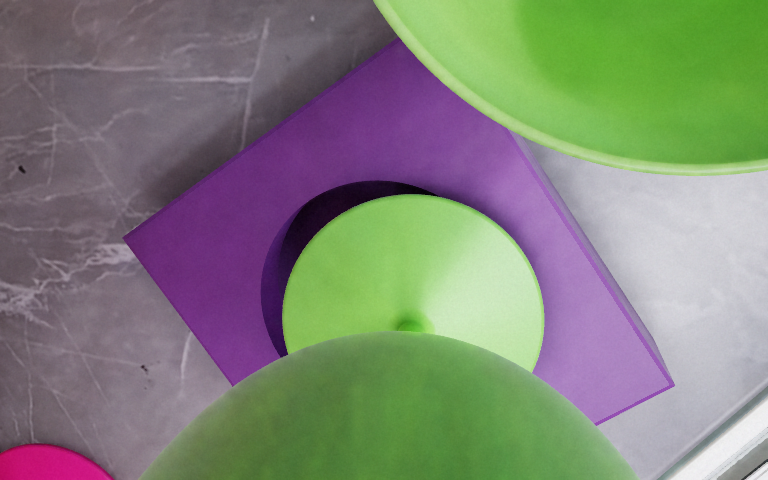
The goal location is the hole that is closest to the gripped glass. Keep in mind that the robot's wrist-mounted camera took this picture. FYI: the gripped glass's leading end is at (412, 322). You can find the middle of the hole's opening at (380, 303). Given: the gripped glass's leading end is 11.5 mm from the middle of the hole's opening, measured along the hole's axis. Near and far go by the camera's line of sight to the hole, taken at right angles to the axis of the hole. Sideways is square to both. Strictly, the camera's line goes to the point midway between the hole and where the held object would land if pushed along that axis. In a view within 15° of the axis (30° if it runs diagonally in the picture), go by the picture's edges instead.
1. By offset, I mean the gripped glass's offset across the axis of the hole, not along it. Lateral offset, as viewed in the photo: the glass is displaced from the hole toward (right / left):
Right
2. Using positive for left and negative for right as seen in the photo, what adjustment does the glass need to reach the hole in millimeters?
+10.6 mm
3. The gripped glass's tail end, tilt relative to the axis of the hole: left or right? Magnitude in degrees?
5.1 deg right
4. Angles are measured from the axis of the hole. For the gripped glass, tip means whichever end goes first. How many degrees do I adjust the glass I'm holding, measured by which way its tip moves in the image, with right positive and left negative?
5.1°
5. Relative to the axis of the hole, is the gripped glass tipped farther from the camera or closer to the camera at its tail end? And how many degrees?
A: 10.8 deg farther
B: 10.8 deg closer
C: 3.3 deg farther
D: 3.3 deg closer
D
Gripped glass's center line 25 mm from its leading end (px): (409, 355)
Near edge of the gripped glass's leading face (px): (462, 203)
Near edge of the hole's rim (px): (427, 190)
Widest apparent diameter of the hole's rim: 250 px
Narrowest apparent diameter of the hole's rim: 232 px
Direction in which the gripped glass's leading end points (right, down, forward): [0.06, -0.24, 0.97]
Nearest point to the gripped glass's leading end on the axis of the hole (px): (374, 317)
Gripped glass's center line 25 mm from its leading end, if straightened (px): (399, 356)
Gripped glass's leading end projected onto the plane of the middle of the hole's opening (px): (416, 308)
